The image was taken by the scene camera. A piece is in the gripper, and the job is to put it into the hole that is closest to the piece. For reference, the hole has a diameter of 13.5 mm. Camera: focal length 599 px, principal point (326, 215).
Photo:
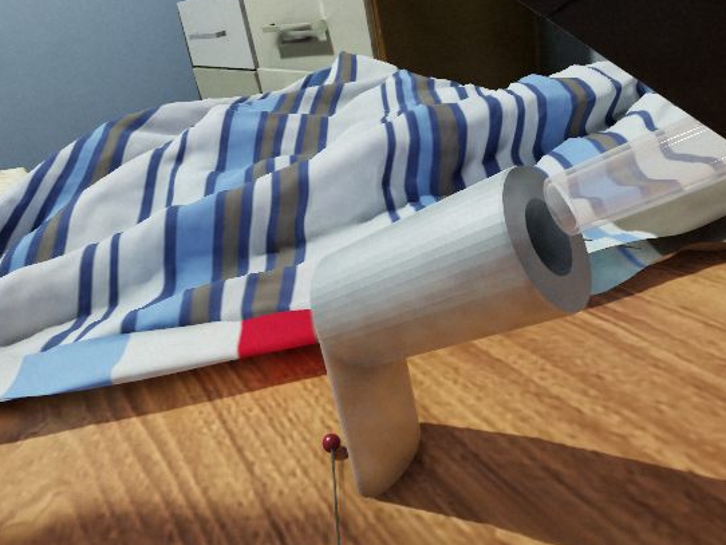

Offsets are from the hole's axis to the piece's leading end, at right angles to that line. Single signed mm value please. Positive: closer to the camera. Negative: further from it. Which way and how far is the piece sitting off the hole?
-4
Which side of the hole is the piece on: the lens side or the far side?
the far side
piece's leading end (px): (561, 206)
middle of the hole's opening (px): (549, 236)
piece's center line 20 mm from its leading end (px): (687, 155)
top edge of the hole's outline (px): (532, 198)
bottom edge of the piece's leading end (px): (574, 235)
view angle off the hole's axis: 65 degrees
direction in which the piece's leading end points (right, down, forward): [-0.65, 0.36, 0.67]
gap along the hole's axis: 2 mm
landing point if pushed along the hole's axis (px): (549, 211)
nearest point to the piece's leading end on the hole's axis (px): (562, 231)
